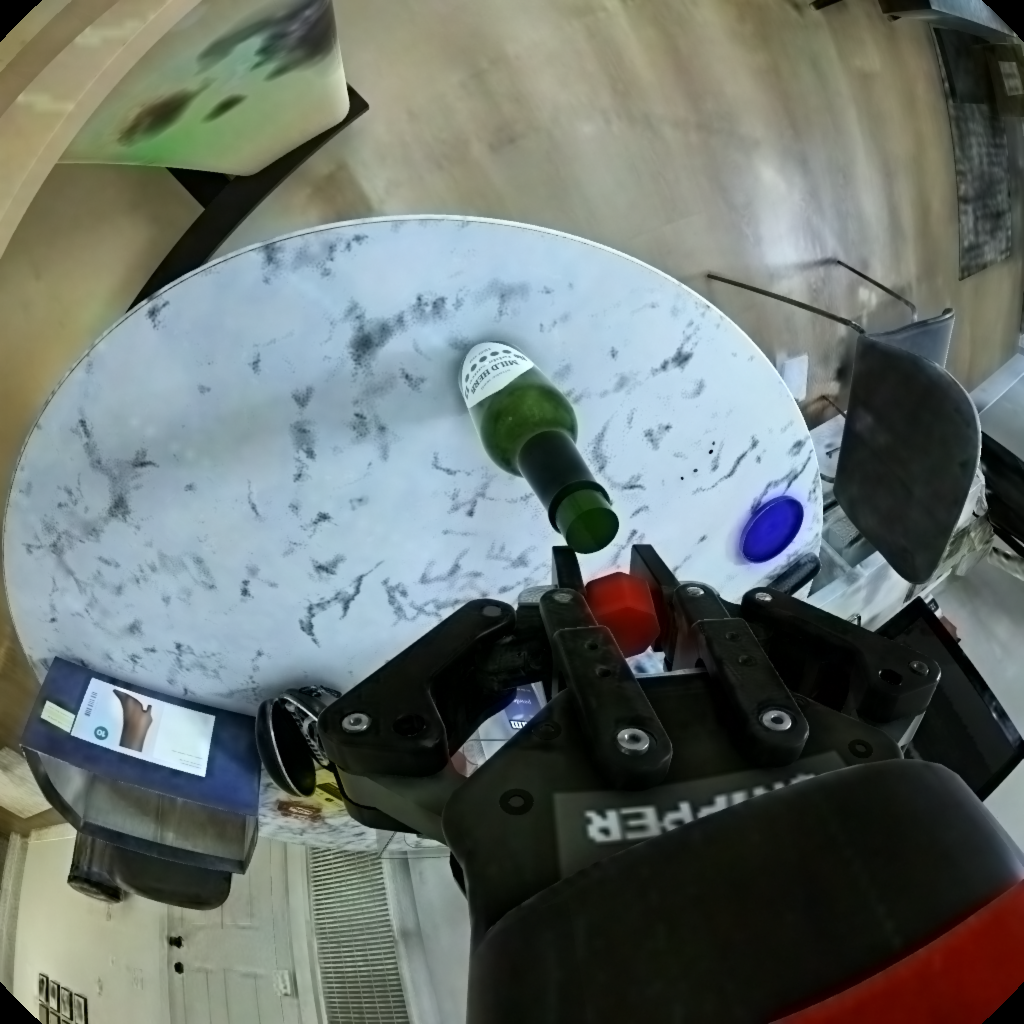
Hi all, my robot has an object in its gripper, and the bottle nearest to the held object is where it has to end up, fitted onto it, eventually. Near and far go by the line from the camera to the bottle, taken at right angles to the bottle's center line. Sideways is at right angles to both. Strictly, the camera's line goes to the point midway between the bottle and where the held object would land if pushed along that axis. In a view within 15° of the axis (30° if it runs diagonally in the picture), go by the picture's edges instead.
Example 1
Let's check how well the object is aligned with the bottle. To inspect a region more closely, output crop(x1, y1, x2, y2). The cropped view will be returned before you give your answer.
crop(490, 500, 710, 720)
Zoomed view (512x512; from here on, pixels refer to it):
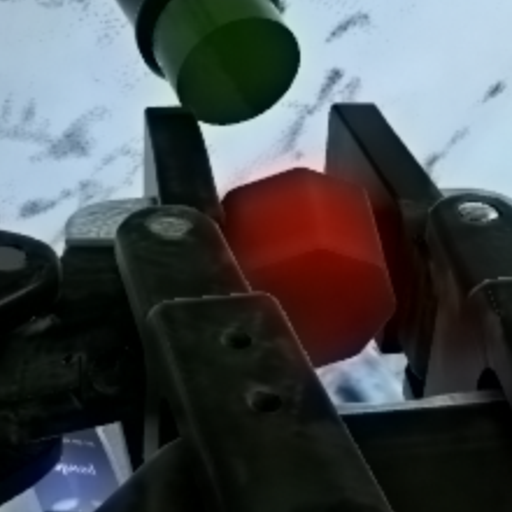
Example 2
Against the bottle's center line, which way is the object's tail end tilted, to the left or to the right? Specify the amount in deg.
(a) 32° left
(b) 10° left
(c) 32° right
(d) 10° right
b
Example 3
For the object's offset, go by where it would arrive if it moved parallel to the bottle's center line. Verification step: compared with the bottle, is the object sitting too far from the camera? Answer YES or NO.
YES
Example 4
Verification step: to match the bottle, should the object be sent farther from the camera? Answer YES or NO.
NO
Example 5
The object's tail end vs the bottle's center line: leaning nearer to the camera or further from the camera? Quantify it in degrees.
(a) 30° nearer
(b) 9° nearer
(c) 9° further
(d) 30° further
b
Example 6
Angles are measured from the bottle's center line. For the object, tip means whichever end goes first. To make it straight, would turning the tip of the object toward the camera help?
Yes
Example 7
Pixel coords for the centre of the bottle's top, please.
(239, 73)
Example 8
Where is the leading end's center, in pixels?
(288, 237)
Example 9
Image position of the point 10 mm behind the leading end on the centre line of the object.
(300, 291)
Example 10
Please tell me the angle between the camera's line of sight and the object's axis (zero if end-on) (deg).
44
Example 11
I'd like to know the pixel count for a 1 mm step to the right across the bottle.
6.7
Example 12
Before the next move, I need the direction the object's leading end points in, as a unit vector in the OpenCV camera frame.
[0.00, -0.53, 0.85]
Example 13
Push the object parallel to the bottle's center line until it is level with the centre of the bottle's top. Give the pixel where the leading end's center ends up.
(212, 101)
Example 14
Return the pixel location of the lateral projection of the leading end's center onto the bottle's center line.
(320, 206)
